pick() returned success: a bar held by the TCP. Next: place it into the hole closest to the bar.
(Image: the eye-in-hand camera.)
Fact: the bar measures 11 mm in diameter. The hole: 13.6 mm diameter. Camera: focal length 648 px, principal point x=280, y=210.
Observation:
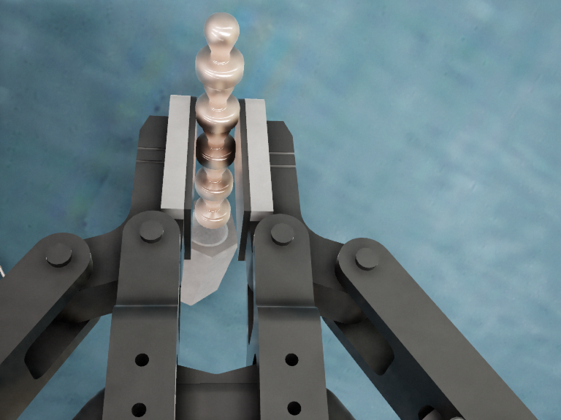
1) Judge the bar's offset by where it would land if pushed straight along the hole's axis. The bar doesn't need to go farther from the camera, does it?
No, it doesn't.
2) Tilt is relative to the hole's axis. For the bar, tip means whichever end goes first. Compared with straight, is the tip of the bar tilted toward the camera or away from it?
The tip is tilted 13° away from the camera.
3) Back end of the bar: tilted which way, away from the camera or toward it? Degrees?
Toward the camera, 13°
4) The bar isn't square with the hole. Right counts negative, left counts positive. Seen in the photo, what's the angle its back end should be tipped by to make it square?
-10°
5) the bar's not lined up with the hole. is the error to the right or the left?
to the right
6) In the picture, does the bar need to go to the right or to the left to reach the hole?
It needs to go to the left.
